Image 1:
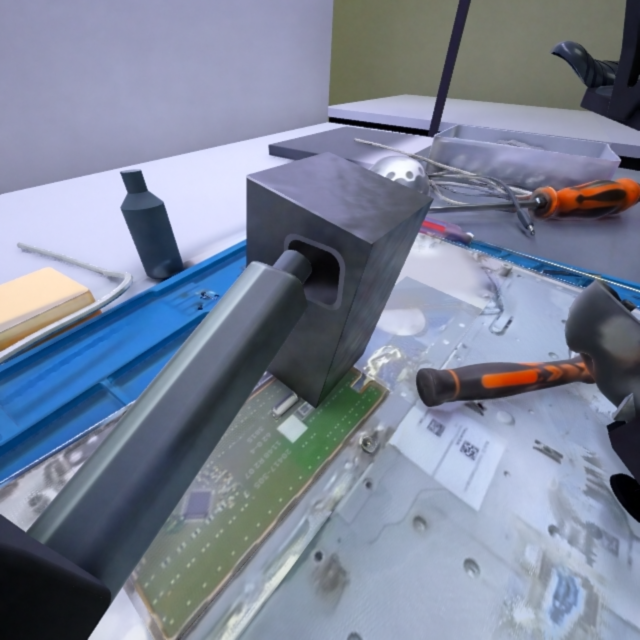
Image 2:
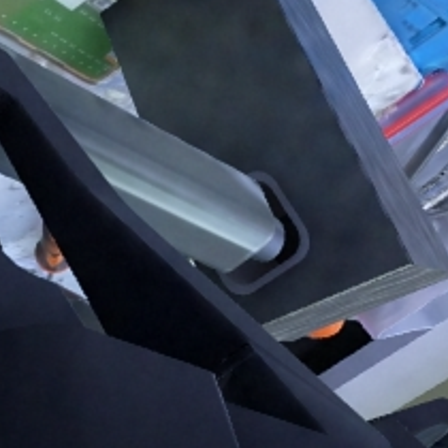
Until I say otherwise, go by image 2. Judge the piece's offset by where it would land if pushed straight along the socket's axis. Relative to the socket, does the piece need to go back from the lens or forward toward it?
Back from the lens, 5.0 mm.
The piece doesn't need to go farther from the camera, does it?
Yes, it does.
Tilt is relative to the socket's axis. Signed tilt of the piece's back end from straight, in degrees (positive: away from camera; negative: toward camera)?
+17.6°
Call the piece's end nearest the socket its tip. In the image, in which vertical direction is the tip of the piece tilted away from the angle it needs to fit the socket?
Down
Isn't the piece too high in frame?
No
